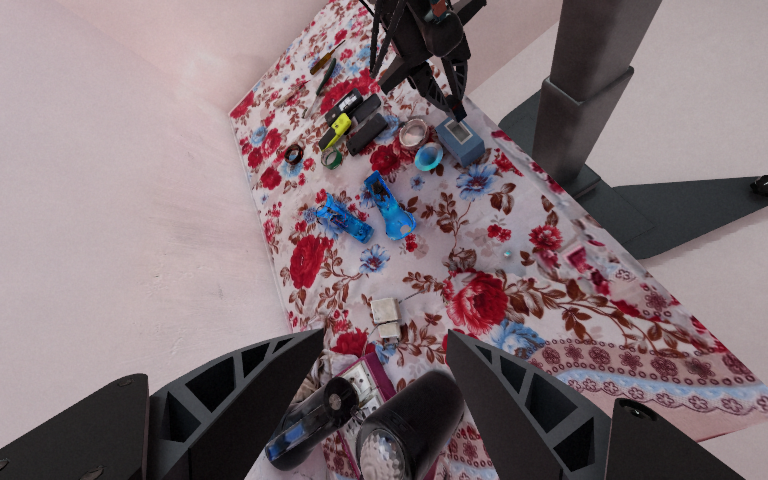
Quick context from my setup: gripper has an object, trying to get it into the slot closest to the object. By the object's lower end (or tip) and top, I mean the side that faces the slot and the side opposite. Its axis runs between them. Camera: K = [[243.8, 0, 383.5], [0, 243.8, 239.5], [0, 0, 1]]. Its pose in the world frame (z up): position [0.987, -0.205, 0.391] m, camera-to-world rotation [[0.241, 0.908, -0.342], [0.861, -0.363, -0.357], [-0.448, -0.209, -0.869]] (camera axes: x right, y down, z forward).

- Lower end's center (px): [457, 115]
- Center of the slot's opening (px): [458, 129]
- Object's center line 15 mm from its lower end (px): [453, 107]
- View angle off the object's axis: 60°
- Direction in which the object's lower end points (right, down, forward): [0.57, 0.49, 0.66]
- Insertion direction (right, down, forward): [0.45, 0.21, 0.87]

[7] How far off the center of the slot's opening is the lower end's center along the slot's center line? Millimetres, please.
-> Can't tell exactly at this size: roughly 32 to 81 mm. A closer look would settle it.
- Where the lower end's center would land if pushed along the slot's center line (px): [461, 130]
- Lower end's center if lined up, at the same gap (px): [454, 114]
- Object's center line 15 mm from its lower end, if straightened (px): [455, 108]

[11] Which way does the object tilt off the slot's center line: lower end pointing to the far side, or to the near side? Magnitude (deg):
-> 21° to the near side

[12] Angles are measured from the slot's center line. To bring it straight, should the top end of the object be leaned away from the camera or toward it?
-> Lean it 21 degrees toward the camera.

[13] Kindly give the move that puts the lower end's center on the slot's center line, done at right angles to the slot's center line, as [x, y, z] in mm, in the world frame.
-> [-3.5, -3.4, 0.0]

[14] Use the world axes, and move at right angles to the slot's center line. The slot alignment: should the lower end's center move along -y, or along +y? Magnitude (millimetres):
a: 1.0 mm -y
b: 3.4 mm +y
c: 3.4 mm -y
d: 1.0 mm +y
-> c

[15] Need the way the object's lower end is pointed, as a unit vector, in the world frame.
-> [0.36, 0.08, -0.93]

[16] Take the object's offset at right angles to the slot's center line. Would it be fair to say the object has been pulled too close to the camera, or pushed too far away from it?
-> pulled

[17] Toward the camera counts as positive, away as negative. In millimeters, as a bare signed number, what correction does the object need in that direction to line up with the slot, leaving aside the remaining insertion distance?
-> -3.1

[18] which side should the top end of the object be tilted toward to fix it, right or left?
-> right

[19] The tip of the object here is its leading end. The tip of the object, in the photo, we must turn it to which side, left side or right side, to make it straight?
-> left
